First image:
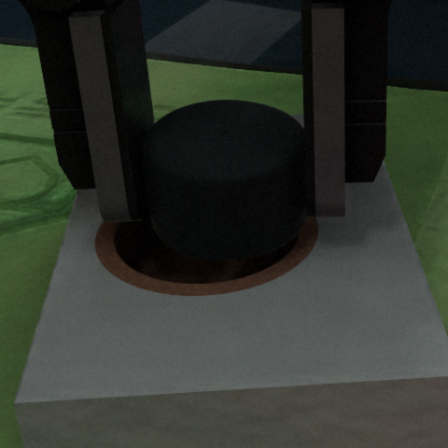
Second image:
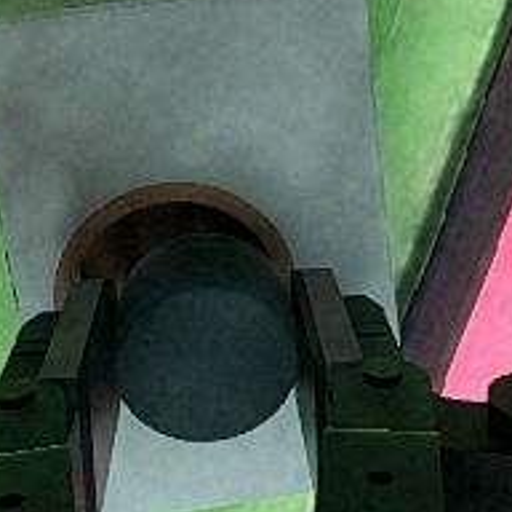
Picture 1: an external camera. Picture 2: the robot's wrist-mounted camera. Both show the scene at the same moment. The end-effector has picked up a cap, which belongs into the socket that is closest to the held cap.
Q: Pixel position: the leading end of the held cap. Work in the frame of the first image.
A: [230, 215]
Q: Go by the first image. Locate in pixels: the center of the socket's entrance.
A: [207, 230]
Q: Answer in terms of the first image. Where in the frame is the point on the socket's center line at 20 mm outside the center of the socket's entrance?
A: [200, 135]
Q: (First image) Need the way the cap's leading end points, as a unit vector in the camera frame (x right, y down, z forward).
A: [0.03, 0.83, 0.55]
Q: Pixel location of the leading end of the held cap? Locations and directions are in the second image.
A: [204, 307]
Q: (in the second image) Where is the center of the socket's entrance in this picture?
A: [176, 296]
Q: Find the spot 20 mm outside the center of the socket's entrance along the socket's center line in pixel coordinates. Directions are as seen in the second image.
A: [176, 356]
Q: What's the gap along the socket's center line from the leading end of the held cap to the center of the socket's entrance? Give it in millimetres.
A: 3.5 mm
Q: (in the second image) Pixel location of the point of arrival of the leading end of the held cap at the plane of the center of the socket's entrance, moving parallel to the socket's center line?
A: [203, 297]
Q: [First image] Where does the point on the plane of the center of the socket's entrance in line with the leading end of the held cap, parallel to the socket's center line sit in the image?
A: [231, 231]
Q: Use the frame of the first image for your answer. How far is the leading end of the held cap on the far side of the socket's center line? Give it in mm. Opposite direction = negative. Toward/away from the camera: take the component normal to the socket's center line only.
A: -1.2
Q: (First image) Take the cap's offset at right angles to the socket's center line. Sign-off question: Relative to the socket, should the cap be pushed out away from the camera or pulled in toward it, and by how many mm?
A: Out away from the camera, 1.2 mm
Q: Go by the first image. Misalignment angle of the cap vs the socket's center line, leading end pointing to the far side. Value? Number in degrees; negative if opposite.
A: 4
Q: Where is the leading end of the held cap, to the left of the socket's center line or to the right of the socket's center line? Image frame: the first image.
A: right
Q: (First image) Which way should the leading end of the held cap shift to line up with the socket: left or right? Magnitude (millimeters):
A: 4.6 mm left
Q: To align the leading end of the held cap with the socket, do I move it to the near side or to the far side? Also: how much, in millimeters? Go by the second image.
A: 0.5 mm to the near side
